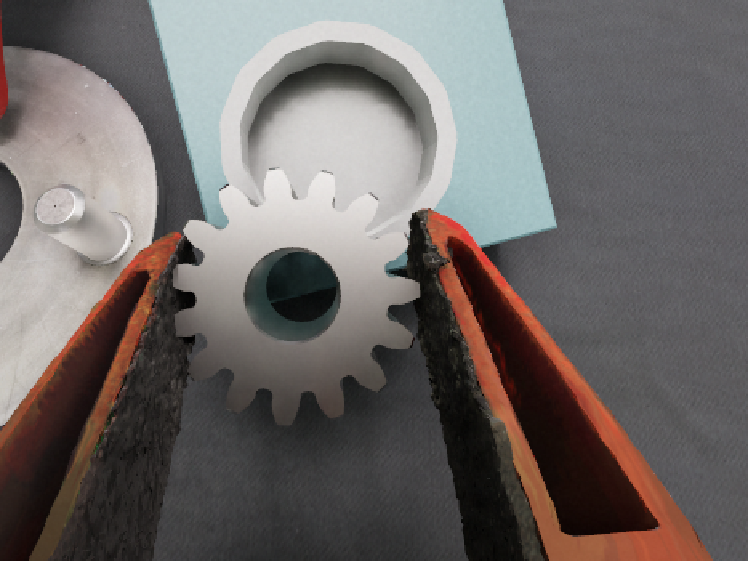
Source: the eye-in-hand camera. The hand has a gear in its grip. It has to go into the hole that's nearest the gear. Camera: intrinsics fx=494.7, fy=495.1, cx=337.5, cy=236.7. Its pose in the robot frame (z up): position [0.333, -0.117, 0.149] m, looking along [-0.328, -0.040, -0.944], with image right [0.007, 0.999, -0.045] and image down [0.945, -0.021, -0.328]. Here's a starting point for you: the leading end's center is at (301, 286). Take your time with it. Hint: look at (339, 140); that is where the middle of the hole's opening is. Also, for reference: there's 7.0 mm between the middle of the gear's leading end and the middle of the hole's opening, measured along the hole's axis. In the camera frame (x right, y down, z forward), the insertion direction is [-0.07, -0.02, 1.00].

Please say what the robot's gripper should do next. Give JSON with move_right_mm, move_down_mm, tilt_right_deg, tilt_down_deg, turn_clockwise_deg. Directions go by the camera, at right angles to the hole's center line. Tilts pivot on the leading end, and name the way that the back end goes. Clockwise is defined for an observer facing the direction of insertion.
{"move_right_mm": 8.6, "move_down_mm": -32.5, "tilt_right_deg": 3, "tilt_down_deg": 3, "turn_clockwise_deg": 0}
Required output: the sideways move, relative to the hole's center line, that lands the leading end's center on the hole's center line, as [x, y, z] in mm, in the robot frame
[-30.6, 9.3, 10.3]
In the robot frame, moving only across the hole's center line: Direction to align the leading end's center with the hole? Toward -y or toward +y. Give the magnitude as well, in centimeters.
+y, 0.93 cm
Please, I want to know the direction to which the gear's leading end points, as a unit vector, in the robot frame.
[-0.29, -0.05, -0.96]
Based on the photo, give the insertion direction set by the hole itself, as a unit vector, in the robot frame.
[-0.34, -0.10, -0.93]
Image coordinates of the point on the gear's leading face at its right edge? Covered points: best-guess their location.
(401, 285)
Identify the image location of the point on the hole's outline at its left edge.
(239, 139)
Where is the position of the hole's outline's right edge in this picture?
(438, 141)
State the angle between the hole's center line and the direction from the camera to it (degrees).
10.8°
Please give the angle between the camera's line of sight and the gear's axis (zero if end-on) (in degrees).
4.8°
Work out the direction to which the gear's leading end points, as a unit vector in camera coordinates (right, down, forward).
[-0.01, 0.04, 1.00]
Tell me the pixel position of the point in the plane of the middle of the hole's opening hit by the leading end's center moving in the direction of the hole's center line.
(302, 282)
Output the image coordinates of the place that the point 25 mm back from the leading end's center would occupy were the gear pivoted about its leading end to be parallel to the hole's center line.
(300, 304)
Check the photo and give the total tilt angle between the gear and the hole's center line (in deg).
4.5°
